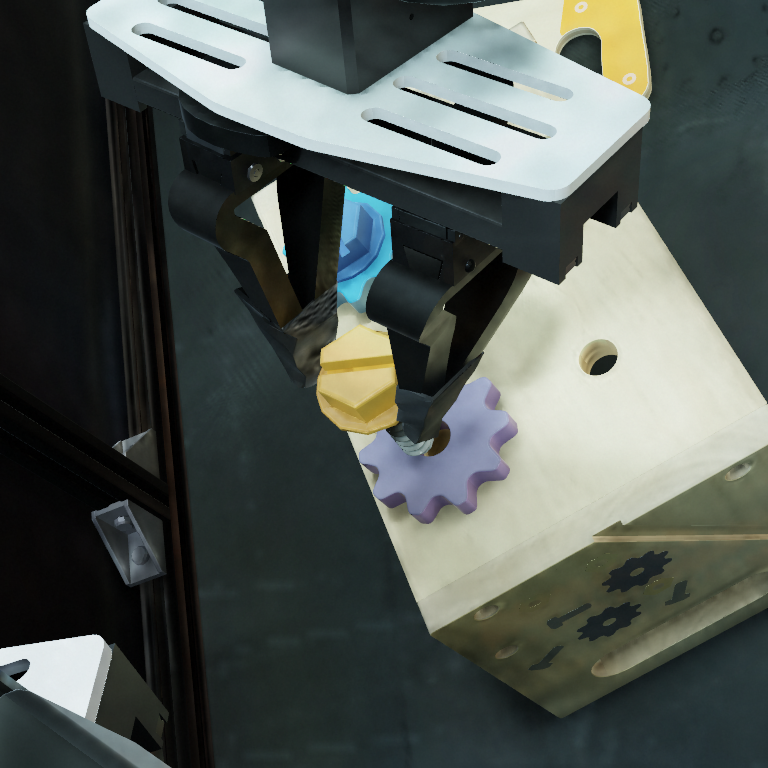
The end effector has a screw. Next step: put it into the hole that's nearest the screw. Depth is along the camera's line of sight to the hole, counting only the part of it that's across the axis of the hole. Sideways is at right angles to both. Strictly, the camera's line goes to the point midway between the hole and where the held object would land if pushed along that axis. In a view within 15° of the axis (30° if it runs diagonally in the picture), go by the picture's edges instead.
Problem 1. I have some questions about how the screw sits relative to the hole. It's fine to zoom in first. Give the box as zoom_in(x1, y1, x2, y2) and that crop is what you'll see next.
zoom_in(340, 350, 490, 500)
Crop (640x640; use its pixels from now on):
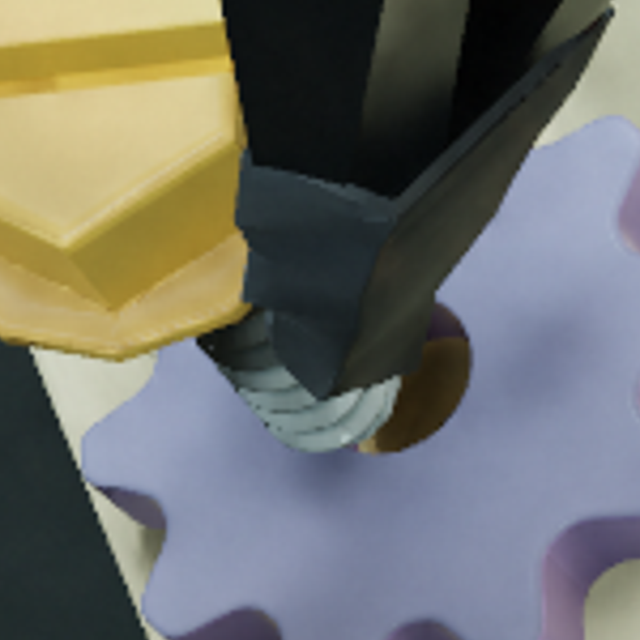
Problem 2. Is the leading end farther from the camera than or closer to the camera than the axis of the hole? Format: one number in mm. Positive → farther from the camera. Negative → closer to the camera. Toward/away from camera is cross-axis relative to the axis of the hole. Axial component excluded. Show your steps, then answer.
Leading end at [332, 387], hole at [391, 373]
Gap along the axis ≈ 2.0 mm
Pushed straight in, it lands at [343, 397]
Its miss has a component of 17.9 px farther from the camera
Scale that way ≈ 10.72 px/mm
Offset = 17.9 / 10.72 = 1.7 mm
Final answer: 1.7
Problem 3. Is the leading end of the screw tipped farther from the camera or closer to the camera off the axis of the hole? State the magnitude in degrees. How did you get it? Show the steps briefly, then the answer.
Leading end at [332, 387]
50 mm back along its center line: [117, 114]
If it were straight, that would be at [41, 111]
The difference has a component of 54.2 px closer to the camera
At about 11.24 px/mm, that's 54.2 / 11.24 = 4.8 mm
Its rear end leans asin(4.8 / 50) = 6° that way, so its leading end points farther from the camera
Final answer: 6° farther
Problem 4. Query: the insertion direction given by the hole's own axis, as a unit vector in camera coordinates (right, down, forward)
[0.43, 0.42, 0.80]
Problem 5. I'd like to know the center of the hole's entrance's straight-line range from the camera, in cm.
45.6 cm
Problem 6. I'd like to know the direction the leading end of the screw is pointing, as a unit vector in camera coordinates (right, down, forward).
[0.32, 0.42, 0.85]
